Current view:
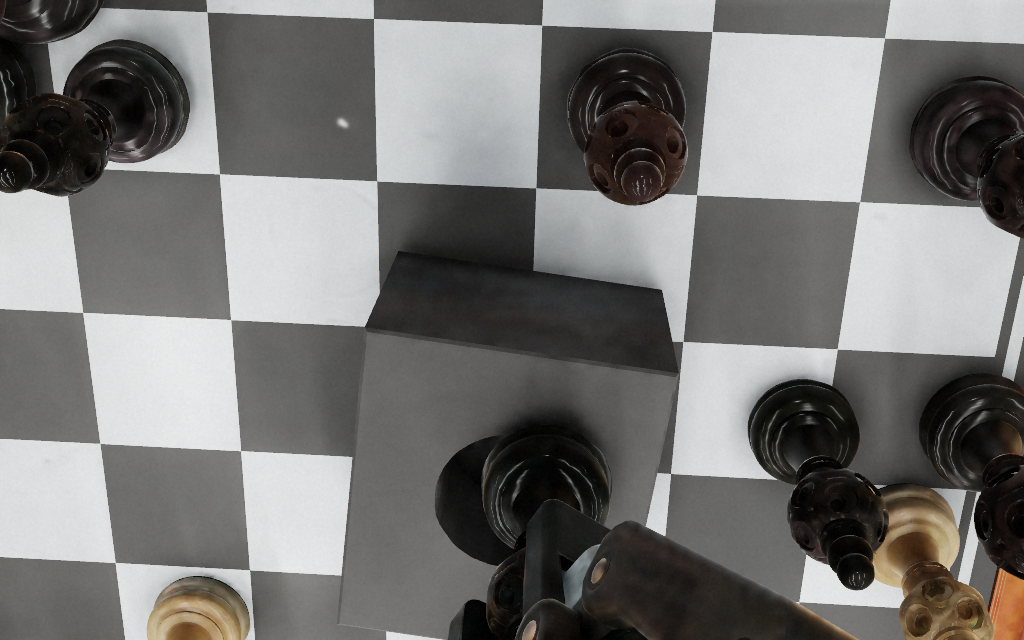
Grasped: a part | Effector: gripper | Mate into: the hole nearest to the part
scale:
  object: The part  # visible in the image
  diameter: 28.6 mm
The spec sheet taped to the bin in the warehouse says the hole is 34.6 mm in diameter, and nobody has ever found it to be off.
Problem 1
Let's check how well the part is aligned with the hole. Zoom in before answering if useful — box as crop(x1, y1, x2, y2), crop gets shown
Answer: crop(370, 270, 740, 640)
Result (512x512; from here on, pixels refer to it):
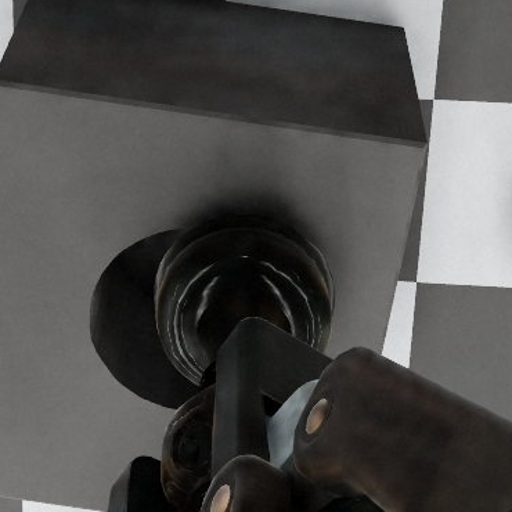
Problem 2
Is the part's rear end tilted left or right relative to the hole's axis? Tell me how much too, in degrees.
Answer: 0 degrees
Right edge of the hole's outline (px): (303, 330)
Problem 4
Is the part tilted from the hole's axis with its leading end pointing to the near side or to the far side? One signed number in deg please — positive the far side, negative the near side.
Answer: 0
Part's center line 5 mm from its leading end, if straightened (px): (244, 309)
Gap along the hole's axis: 3.7 mm
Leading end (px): (245, 292)
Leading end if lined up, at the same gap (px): (194, 335)
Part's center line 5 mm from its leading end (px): (244, 309)
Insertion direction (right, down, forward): [0.05, -0.38, 0.92]
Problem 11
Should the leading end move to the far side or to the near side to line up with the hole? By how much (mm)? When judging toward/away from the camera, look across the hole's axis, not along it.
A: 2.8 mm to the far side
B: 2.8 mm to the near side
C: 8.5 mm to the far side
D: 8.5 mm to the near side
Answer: C
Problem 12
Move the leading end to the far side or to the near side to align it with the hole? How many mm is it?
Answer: 8.5 mm to the far side
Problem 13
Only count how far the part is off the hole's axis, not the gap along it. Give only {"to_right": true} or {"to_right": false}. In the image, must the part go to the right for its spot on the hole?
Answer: {"to_right": false}
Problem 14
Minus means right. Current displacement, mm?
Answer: -7.6 mm
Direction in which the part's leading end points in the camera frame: [0.06, -0.38, 0.92]
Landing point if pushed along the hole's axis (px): (245, 280)
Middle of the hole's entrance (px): (195, 322)
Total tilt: 0 degrees
